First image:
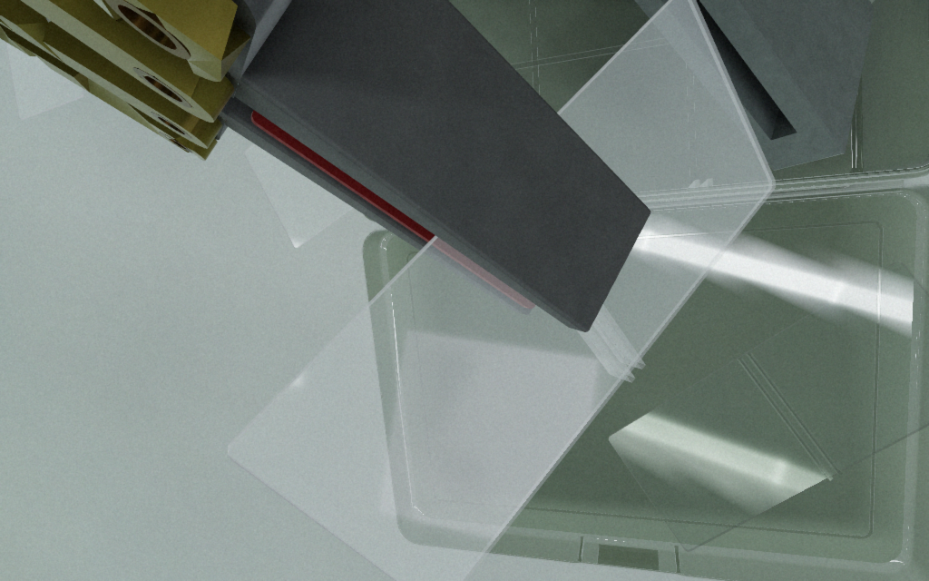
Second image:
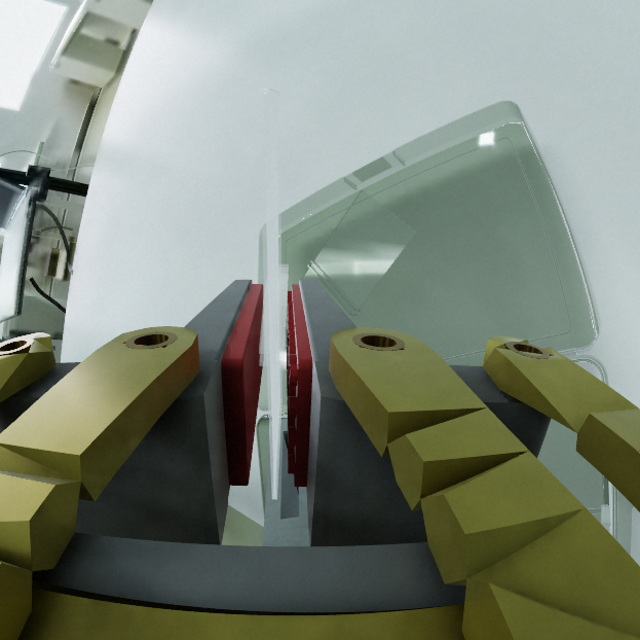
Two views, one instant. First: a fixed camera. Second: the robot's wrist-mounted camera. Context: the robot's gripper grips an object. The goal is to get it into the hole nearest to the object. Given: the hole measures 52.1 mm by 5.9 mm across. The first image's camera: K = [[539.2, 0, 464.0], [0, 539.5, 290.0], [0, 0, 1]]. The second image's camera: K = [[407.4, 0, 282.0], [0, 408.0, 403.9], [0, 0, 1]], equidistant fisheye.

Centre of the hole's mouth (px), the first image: (725, 59)
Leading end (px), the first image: (733, 94)
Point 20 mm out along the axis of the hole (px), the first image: (701, 132)
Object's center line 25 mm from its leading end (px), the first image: (663, 174)
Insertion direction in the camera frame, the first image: [0.39, -0.87, 0.32]
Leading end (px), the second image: (277, 445)
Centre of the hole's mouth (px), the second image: (289, 467)
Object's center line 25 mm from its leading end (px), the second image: (276, 392)
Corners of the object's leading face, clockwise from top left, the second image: (278, 400), (282, 400), (277, 501), (272, 501)
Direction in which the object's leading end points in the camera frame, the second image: [0.00, 0.73, 0.68]
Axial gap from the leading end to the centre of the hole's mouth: 9 mm
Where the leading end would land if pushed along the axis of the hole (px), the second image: (282, 464)
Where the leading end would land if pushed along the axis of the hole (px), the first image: (743, 62)
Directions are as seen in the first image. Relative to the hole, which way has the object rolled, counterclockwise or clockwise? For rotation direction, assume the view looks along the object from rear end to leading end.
Clockwise
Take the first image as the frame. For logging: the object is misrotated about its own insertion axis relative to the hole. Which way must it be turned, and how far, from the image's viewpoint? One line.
counterclockwise 3 degrees
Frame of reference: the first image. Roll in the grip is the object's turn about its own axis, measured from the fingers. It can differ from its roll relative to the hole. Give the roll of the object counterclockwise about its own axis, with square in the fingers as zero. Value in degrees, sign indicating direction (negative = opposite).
-1
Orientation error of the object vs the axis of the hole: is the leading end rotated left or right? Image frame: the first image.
Right
